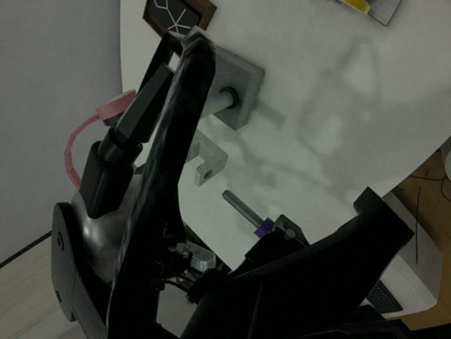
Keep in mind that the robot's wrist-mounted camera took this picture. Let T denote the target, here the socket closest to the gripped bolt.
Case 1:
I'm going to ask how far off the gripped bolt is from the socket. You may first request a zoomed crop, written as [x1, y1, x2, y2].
[160, 150, 260, 250]
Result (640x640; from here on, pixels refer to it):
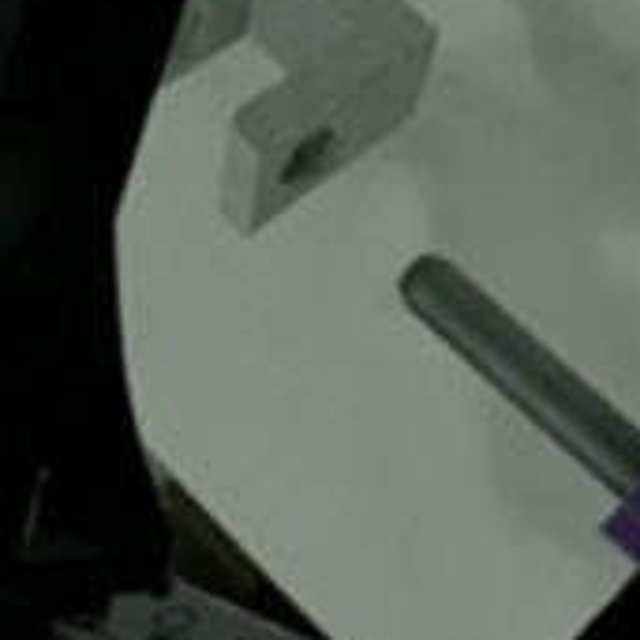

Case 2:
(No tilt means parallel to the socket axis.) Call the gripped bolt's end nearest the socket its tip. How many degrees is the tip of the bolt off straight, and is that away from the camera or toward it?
3°, toward the camera

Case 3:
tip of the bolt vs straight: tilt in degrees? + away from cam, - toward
-3°

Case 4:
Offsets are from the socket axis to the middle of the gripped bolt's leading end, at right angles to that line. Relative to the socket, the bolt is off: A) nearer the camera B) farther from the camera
B

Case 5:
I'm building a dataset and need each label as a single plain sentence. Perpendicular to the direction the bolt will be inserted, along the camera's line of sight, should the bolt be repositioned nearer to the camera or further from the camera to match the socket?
It should be repositioned nearer to the camera.
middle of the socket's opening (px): [311, 158]
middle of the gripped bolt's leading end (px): [411, 268]
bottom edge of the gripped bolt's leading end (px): [392, 289]
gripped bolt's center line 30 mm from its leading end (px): [594, 432]
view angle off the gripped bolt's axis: 79°
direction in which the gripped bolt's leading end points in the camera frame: [-0.73, -0.63, 0.26]
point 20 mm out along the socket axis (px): [426, 262]
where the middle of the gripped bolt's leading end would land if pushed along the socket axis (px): [307, 173]
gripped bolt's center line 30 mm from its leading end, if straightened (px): [592, 433]
